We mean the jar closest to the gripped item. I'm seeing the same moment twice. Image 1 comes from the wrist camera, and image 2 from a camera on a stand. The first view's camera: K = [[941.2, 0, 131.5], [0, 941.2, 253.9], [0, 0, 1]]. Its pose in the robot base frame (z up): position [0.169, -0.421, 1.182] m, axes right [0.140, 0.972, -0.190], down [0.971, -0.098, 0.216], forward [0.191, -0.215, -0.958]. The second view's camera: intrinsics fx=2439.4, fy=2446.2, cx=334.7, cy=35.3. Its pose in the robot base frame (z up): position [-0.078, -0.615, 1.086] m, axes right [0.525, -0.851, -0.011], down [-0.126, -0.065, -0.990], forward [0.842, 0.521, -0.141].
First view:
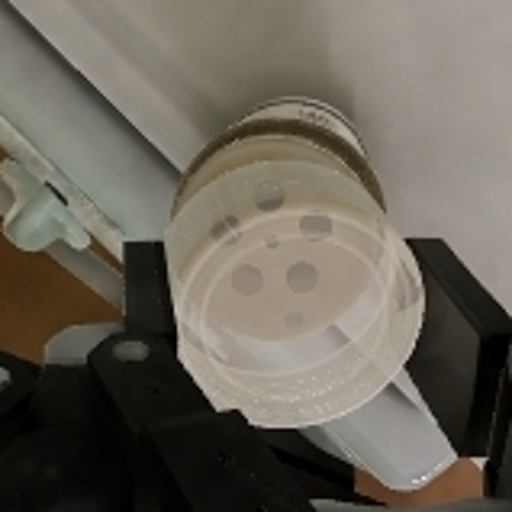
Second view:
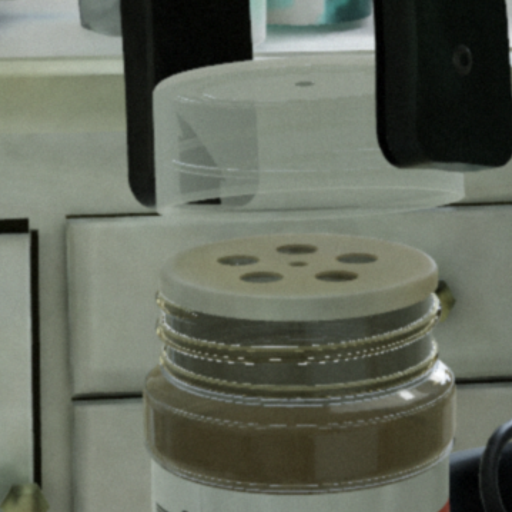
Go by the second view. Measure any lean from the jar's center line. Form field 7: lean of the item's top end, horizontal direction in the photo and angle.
Left, 2°
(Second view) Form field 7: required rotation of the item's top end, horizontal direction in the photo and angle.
Right, 2°
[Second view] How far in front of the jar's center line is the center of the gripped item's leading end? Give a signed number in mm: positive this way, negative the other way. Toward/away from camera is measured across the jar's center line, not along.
-3.9
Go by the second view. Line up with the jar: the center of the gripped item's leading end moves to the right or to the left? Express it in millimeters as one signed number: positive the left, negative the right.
1.9
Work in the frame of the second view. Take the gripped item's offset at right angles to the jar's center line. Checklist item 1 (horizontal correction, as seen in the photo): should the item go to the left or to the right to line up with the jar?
Left
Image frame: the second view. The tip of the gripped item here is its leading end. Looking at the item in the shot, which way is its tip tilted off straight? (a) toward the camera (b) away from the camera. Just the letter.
a
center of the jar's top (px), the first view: (272, 242)
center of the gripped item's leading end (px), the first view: (275, 273)
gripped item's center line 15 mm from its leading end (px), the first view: (291, 312)
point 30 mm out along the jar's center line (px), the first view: (262, 281)
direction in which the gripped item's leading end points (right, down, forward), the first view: [-0.04, -0.42, 0.91]
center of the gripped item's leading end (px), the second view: (310, 205)
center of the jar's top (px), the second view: (298, 262)
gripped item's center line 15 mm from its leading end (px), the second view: (305, 100)
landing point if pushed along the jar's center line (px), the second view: (311, 256)
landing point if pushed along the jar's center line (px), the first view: (277, 264)
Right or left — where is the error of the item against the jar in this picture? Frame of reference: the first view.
Right
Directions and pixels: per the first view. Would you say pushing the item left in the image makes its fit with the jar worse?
No
